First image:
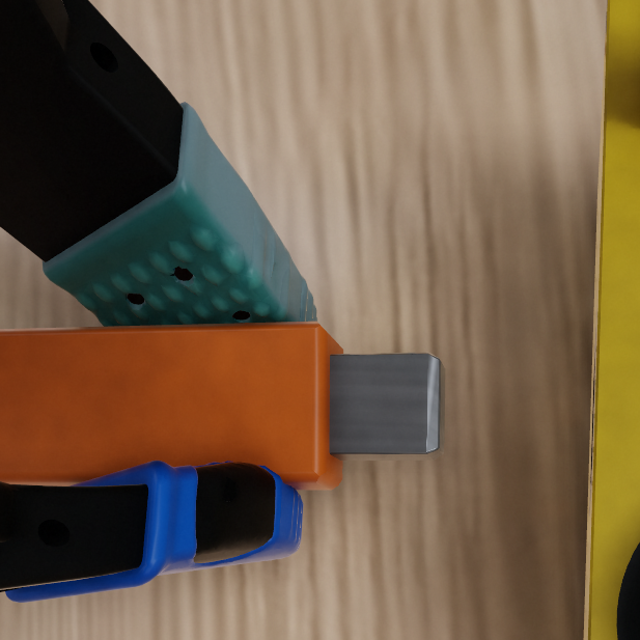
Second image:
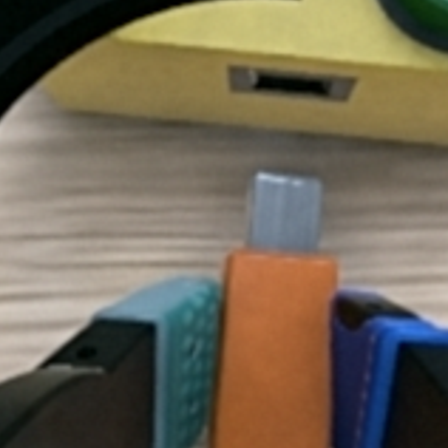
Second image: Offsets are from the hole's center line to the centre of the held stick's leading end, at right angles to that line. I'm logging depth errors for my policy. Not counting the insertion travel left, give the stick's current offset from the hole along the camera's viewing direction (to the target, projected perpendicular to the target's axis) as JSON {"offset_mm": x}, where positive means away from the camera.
{"offset_mm": -4}
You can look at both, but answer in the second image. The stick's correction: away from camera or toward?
Away from the camera.
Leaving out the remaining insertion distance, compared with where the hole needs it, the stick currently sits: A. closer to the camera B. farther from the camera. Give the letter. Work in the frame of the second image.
A
